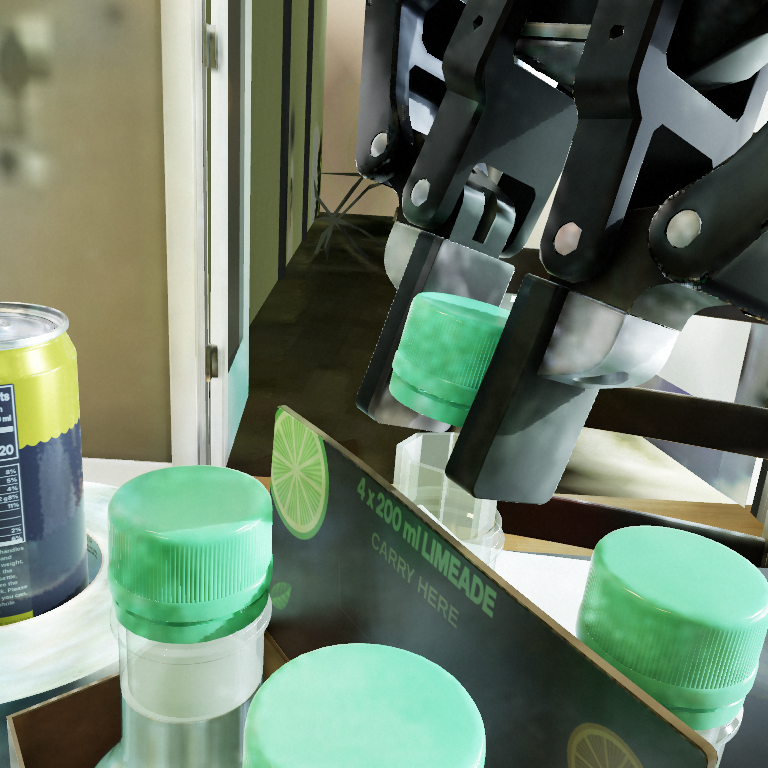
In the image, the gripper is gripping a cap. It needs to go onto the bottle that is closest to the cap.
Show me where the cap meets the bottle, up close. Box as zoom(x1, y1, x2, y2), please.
zoom(320, 280, 590, 550)
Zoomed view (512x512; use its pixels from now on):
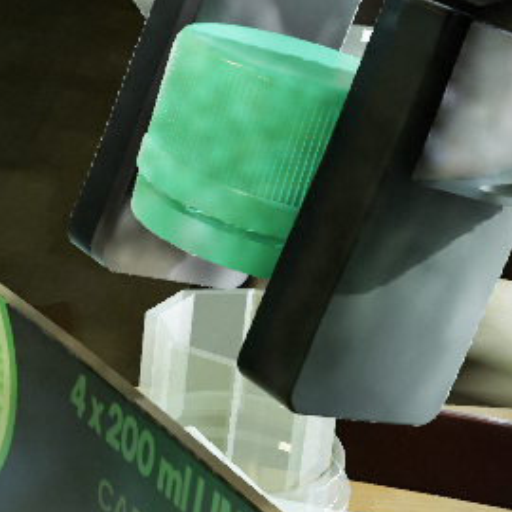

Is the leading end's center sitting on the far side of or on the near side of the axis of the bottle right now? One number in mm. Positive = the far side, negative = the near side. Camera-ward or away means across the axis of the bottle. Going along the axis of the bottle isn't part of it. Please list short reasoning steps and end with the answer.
Leading end at (252, 237), bottle at (245, 325)
Gap along the axis ≈ 11.3 mm
Pushed straight on, it lands at (241, 341)
Its miss has a component of 16.1 px to the near side
Scale that way ≈ 3.97 px/mm
Offset = 16.1 / 3.97 = 4.1 mm
Final answer: -4.1

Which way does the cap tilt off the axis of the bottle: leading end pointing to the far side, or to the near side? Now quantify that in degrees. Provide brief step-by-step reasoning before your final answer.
If it were straight, the cap would be seen about 70° from end-on
It's seen about 74° from end-on
Its upper end leans 74 - 70 = 4° to the far side, so its leading end points to the near side
Final answer: near side, 4°

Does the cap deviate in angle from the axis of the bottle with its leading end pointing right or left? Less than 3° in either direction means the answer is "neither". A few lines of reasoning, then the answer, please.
Leading end at (252, 237)
10 mm back along its center line: (281, 142)
If it were straight, that would be at (263, 140)
The difference has a component of 18.3 px right
At about 10.4 px/mm, that's 18.3 / 10.4 = 1.8 mm
Its upper end leans asin(1.8 / 10) = 10° that way, so its leading end points left
Final answer: left
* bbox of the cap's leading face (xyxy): [129, 190, 374, 290]
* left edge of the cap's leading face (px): (130, 201)
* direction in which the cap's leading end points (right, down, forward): [-0.26, 0.93, 0.27]
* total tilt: 11°
